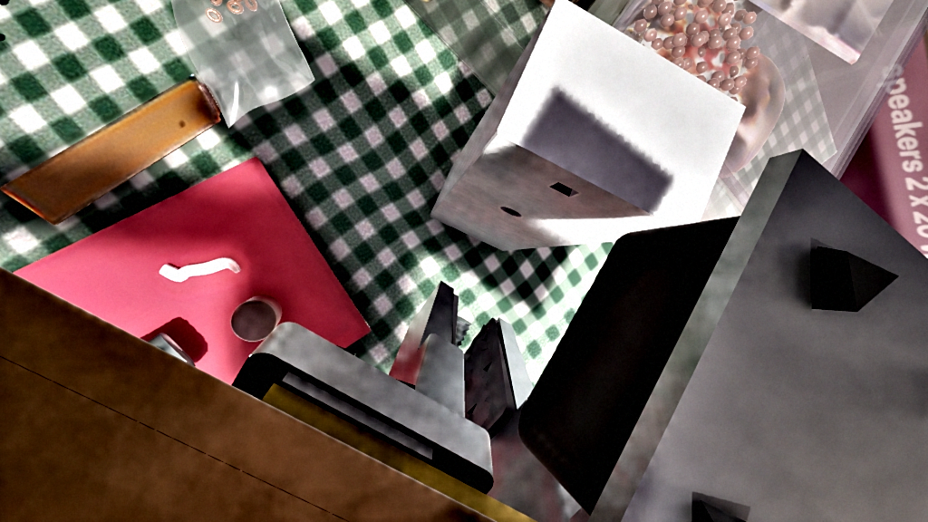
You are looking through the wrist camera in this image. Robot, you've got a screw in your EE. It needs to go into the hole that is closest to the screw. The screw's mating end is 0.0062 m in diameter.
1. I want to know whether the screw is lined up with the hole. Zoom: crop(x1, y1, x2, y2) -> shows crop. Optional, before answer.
crop(390, 200, 570, 380)
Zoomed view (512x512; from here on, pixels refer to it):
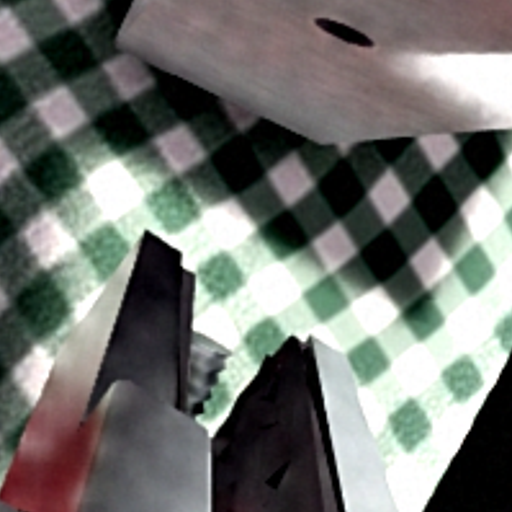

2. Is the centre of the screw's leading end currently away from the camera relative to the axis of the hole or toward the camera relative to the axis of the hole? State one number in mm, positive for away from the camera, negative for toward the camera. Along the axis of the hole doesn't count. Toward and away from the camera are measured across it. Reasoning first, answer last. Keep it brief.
Leading end at [205, 340], hole at [344, 32]
Gap along the axis ≈ 34.0 mm
Pushed straight in, it lands at [343, 26]
Its miss has a component of 5.3 px toward the camera
Scale that way ≈ 2.26 px/mm
Offset = 5.3 / 2.26 = 2.3 mm
=> -2.3

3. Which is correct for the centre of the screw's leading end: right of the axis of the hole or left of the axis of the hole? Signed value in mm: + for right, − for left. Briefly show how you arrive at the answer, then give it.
Leading end at [205, 340], hole at [344, 32]
Gap along the axis ≈ 34.0 mm
Pushed straight in, it lands at [343, 26]
Its miss has a component of 2.8 px left
Scale that way ≈ 9.89 px/mm
Offset = 2.8 / 9.89 = 0.3 mm
=> -0.3
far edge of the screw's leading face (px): [208, 335]
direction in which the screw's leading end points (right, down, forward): [0.45, -0.89, -0.06]
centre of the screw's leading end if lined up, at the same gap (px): [209, 340]
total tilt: 8°
